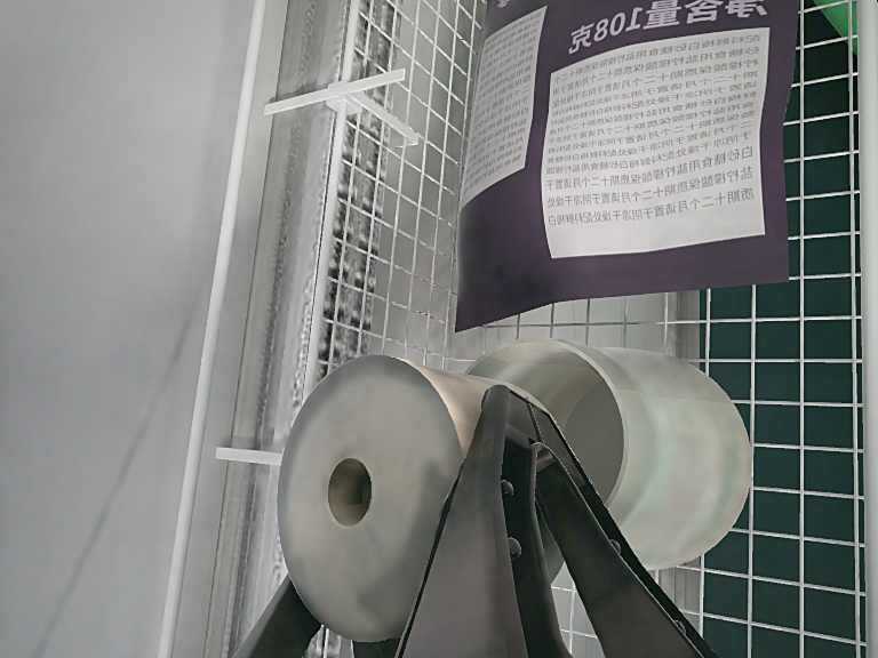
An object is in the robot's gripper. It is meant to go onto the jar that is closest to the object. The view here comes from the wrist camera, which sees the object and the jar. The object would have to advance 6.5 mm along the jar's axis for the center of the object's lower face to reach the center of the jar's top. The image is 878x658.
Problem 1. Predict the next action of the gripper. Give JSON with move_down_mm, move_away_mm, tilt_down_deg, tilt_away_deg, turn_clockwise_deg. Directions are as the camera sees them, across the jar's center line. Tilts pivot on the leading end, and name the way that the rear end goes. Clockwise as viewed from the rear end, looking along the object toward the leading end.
{"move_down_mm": -12.5, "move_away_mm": -7.4, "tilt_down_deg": -1, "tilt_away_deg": -9, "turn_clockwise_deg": 0}
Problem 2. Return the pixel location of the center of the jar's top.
[525, 439]
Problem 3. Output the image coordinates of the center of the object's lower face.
[477, 494]
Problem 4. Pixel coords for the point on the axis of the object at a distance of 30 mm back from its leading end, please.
[374, 492]
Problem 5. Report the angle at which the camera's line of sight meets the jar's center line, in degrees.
26.8 deg
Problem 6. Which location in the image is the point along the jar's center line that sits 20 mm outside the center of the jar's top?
[480, 432]
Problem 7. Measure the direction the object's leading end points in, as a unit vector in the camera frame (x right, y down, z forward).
[0.68, 0.18, 0.72]
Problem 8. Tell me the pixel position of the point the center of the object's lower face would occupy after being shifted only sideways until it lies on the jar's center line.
[511, 437]
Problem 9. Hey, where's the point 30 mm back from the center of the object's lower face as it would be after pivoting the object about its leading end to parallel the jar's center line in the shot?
[394, 493]
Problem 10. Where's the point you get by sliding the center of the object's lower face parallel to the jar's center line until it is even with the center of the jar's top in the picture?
[492, 494]
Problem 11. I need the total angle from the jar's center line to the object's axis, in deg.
9.3 deg
